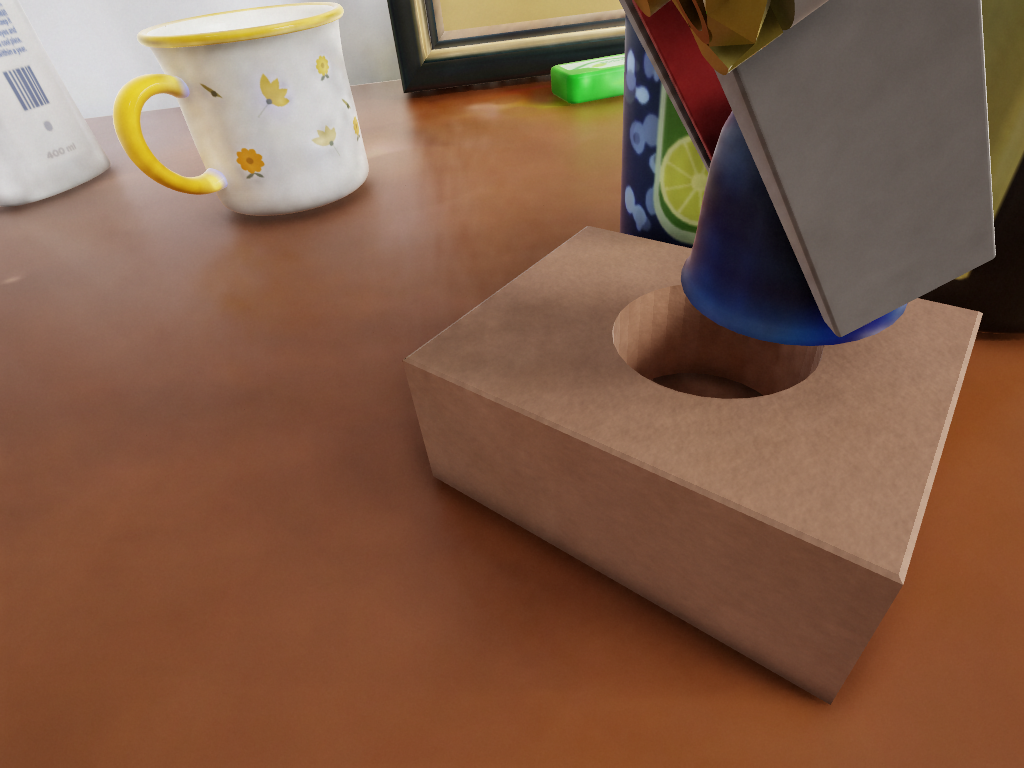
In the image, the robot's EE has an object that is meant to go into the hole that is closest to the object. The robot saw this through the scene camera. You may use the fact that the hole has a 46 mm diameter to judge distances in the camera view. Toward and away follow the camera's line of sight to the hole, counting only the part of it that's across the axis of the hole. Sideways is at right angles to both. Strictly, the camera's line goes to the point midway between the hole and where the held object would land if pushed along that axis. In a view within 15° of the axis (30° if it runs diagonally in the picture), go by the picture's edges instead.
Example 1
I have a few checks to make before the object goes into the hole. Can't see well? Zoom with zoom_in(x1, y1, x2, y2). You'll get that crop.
zoom_in(414, 60, 1024, 670)
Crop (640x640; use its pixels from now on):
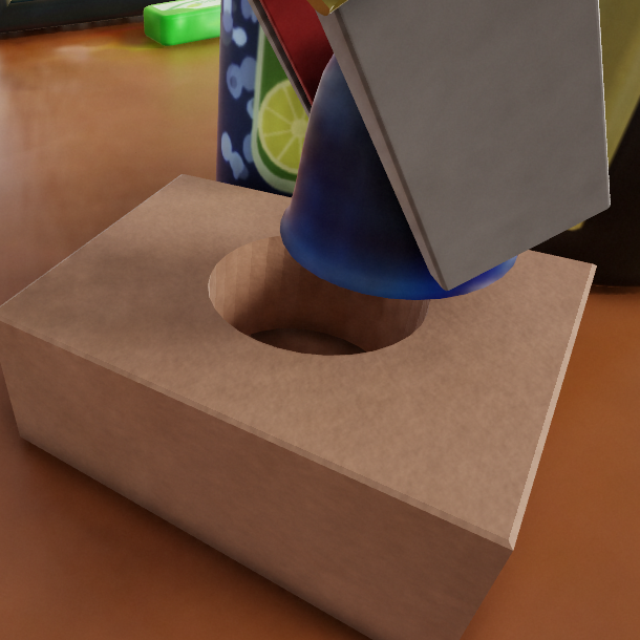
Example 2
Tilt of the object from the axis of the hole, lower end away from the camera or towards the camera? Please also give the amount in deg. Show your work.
Lower end at (392, 229)
10 mm back along its center line: (404, 182)
If it were straight, that would be at (404, 180)
The difference has a component of 1.9 px towards the camera
At about 2.4 px/mm, that's 1.9 / 2.4 = 0.8 mm
Its rear end leans asin(0.8 / 10) = 5° that way, so its lower end points away from the camera
=> 5° away
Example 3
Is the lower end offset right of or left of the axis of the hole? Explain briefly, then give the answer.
Lower end at (392, 229), hole at (313, 286)
Gap along the axis ≈ 17.6 mm
Pushed straight in, it lands at (375, 303)
Its miss has a component of 63.6 px right
Scale that way ≈ 4.96 px/mm
Offset = 63.6 / 4.96 = 12.8 mm
=> Right
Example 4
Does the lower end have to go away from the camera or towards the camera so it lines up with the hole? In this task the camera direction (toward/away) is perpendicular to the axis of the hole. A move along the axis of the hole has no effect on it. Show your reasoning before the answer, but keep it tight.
Lower end at (392, 229), hole at (313, 286)
Gap along the axis ≈ 17.6 mm
Pushed straight in, it lands at (375, 303)
Its miss has a component of 8.1 px towards the camera
Scale that way ≈ 2.65 px/mm
Offset = 8.1 / 2.65 = 3.1 mm
=> Away
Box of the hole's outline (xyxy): [208, 234, 428, 355]
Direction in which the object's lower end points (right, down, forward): [0.12, 0.72, 0.68]
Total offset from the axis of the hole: 13.2 mm
